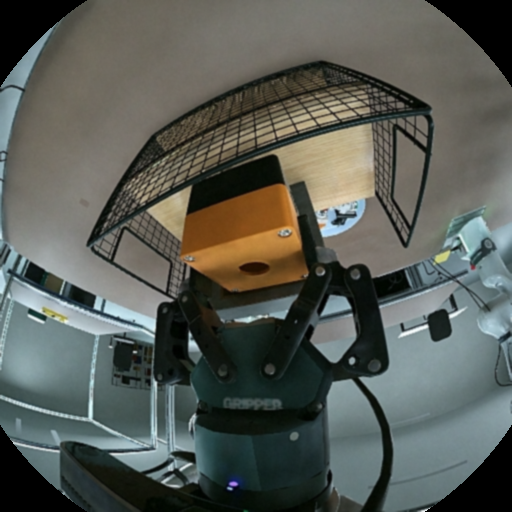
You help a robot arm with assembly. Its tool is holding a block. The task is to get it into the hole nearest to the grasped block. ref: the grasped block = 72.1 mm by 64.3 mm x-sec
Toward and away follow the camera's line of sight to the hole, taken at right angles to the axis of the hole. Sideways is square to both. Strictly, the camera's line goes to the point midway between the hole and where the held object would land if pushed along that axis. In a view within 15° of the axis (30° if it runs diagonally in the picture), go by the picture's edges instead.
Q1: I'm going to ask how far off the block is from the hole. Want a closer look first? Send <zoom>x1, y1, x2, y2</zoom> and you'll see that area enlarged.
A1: <zoom>200, 180, 390, 370</zoom>
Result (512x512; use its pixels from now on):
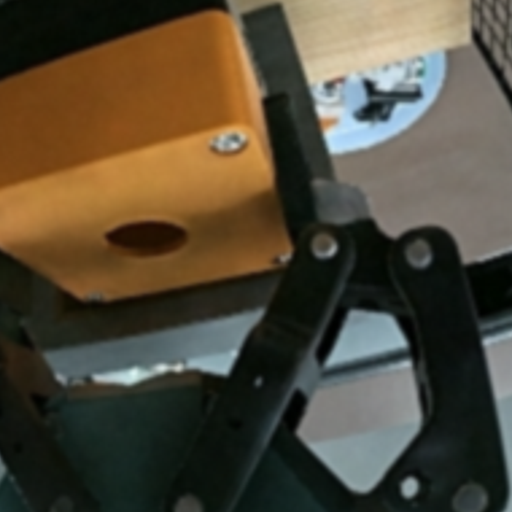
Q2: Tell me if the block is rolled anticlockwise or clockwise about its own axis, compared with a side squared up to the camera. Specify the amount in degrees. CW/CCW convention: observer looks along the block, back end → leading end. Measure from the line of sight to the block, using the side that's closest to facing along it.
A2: Clockwise, 26°
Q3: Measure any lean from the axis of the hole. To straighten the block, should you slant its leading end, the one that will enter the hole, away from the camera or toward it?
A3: toward
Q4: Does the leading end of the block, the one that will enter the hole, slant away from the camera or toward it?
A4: away
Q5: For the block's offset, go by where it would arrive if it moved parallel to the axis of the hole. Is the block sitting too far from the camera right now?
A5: No
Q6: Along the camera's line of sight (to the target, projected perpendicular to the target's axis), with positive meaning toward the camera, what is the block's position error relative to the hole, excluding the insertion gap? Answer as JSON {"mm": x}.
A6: {"mm": 7.8}
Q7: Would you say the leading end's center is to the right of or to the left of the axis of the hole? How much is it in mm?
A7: Right, 7.7 mm
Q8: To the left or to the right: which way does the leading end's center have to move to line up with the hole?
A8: Left
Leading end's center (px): (182, 196)
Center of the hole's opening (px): (159, 202)
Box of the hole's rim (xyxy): [62, 99, 282, 314]
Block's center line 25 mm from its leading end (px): (156, 159)
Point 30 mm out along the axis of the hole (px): (122, 155)
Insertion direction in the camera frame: [0.39, 0.49, 0.78]
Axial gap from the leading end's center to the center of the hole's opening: 5.3 mm
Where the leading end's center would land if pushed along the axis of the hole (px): (187, 203)
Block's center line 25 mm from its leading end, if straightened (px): (153, 154)
